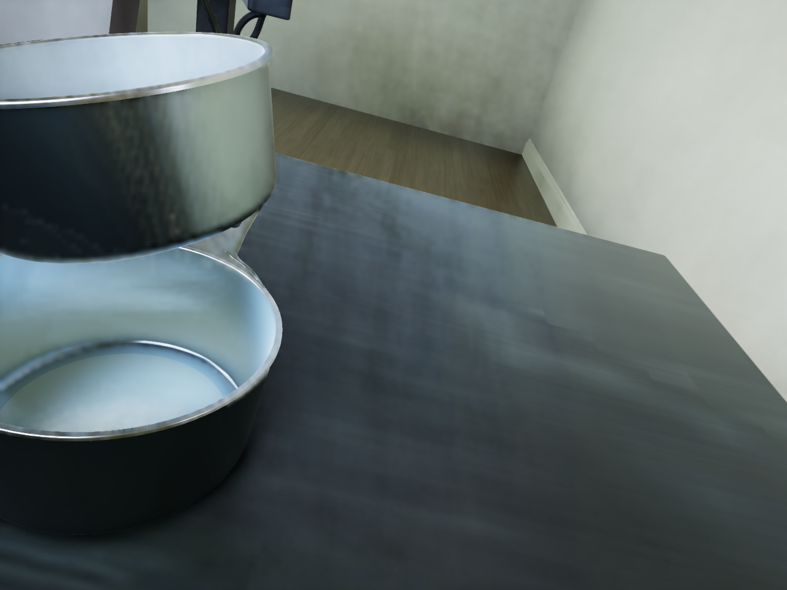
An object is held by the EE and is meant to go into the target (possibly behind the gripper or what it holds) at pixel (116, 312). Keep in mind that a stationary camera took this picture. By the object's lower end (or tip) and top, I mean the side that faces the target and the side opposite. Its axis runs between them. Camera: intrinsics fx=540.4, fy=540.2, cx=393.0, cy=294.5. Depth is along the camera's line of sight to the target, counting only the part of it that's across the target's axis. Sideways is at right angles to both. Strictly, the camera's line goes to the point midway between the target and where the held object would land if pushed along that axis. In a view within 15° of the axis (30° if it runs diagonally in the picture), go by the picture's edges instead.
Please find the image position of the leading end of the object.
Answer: (139, 199)
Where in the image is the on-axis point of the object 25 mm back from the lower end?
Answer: (98, 62)
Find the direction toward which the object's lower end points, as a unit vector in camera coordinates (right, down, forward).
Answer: [0.02, 0.83, 0.55]
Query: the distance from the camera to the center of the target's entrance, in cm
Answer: 13.4 cm
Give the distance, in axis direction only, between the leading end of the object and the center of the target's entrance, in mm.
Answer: 28.5 mm
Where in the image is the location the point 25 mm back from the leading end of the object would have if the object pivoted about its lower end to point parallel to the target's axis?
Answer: (139, 66)
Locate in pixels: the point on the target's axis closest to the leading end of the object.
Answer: (113, 193)
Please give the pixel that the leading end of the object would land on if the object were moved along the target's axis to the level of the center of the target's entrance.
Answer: (138, 317)
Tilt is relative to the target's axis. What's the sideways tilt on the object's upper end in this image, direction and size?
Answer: Left, 14.6°
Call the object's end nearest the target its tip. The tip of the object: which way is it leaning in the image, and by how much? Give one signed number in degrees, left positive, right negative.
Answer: -14.6°
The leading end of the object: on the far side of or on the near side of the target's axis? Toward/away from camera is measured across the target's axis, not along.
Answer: Near side
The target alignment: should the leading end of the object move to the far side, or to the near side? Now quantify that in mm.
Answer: Far side, 2.0 mm
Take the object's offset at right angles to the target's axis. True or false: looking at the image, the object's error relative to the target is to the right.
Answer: True
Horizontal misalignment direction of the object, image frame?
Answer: right
